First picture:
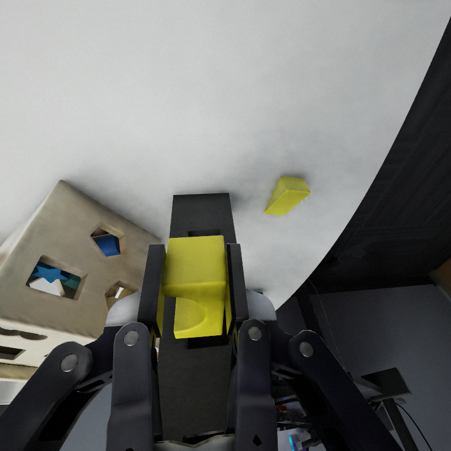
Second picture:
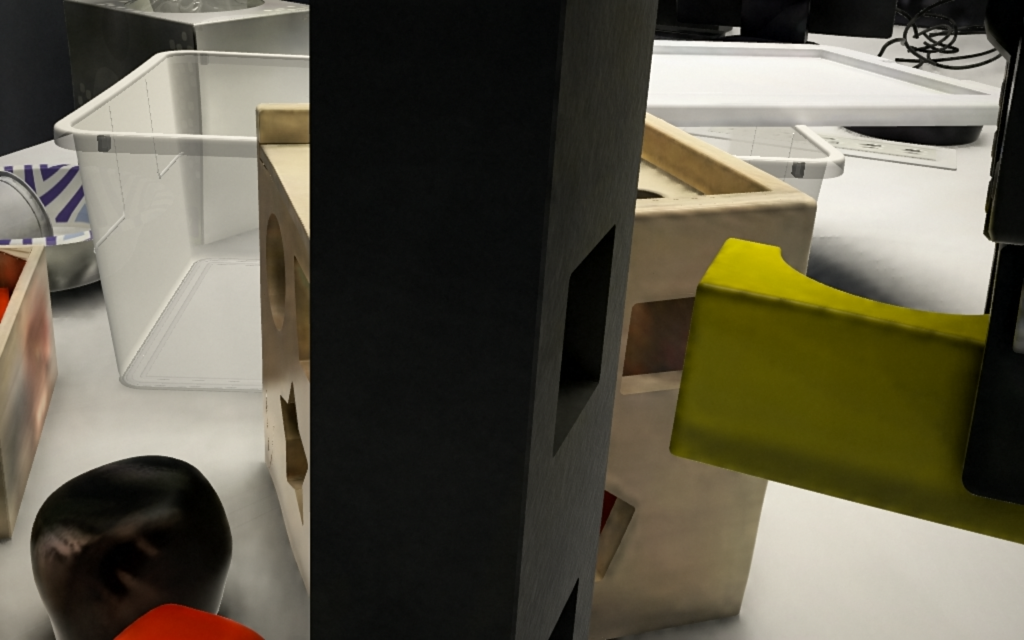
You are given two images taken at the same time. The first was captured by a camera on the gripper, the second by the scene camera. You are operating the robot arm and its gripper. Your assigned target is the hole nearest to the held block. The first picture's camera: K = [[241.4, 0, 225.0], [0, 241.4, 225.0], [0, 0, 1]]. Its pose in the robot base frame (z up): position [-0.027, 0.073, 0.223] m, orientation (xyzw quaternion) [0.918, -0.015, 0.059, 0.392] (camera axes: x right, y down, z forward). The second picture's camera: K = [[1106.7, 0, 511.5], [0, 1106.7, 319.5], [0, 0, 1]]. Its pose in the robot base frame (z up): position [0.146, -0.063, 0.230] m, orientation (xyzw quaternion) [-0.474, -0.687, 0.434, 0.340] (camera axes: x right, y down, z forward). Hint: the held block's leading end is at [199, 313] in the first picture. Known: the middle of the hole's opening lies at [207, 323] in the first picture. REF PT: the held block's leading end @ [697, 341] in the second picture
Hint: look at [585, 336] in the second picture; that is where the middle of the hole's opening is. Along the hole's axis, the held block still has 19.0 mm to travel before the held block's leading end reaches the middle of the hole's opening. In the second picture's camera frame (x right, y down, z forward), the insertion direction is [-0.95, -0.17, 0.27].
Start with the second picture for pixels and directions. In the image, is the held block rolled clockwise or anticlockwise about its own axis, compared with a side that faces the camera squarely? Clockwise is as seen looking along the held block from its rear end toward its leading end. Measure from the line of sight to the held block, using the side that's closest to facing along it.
anticlockwise
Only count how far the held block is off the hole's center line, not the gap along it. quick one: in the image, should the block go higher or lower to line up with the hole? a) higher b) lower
b
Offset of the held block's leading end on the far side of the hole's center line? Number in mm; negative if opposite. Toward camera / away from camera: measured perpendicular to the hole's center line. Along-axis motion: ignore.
+4.0
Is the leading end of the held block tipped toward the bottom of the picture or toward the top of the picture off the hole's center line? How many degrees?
up, 2°
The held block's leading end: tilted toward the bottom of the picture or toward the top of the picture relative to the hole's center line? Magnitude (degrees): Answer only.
up, 2°
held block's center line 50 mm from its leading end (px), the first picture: [195, 270]
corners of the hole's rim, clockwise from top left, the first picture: [185, 303], [226, 300], [231, 345], [184, 349]
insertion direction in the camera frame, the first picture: [-0.02, 0.69, 0.72]
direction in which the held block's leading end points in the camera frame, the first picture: [-0.03, 0.71, 0.70]
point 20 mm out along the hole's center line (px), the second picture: [697, 357]
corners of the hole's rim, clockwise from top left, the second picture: [616, 223], [599, 387], [552, 459], [568, 273]
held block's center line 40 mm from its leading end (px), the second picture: [936, 392]
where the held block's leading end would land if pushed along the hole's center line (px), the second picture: [592, 322]
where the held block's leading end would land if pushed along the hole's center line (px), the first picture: [200, 324]
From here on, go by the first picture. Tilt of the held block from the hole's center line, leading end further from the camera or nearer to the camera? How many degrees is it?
nearer, 2°
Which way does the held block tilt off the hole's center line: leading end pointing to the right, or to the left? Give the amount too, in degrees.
left, 1°
